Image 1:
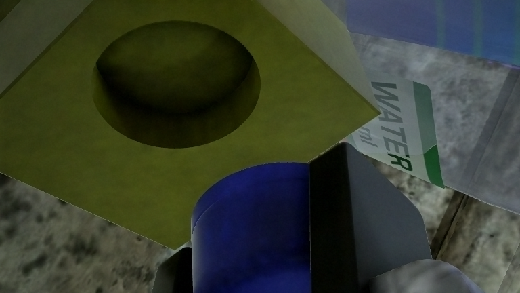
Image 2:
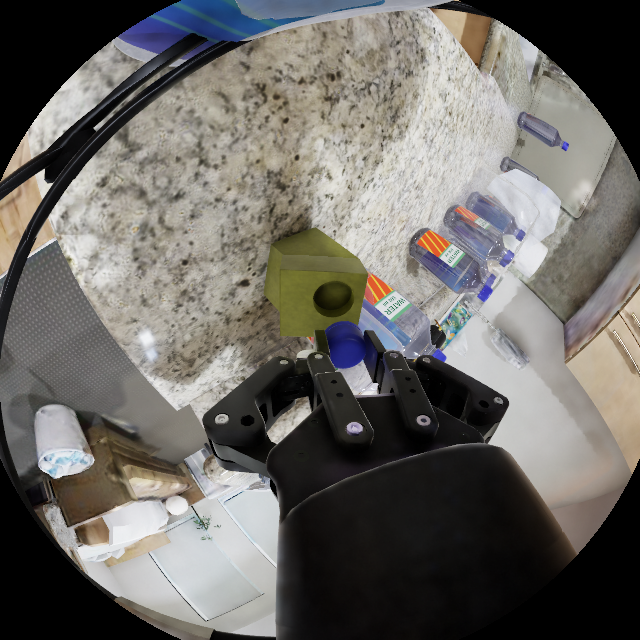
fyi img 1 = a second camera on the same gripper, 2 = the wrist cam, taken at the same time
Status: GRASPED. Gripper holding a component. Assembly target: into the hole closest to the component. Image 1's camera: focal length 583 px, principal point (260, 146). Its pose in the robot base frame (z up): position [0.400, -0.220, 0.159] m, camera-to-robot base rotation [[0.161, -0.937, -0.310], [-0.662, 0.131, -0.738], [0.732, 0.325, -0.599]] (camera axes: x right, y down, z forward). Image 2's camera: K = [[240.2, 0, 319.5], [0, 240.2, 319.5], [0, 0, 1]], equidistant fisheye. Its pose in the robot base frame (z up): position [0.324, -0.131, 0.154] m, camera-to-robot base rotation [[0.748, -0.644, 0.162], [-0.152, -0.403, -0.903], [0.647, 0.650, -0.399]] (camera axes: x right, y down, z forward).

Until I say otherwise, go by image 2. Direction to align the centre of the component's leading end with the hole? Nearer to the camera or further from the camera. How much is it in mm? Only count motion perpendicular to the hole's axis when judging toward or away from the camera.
nearer, 18.3 mm

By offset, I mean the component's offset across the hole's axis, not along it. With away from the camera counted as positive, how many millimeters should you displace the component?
-18.3 mm

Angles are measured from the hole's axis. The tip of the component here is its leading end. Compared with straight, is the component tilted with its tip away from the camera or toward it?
It's tilted with its tip away from the camera.
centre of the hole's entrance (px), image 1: (177, 91)
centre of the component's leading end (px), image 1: (277, 219)
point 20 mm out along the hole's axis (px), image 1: (183, 168)
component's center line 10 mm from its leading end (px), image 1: (283, 266)
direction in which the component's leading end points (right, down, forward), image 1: [-0.09, -0.71, 0.70]
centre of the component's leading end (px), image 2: (342, 338)
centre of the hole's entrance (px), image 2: (333, 299)
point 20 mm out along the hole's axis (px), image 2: (336, 314)
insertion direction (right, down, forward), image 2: [-0.07, -0.57, 0.82]
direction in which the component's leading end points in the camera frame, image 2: [-0.06, -0.52, 0.85]
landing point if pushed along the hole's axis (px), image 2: (337, 318)
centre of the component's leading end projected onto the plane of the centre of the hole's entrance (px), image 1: (257, 118)
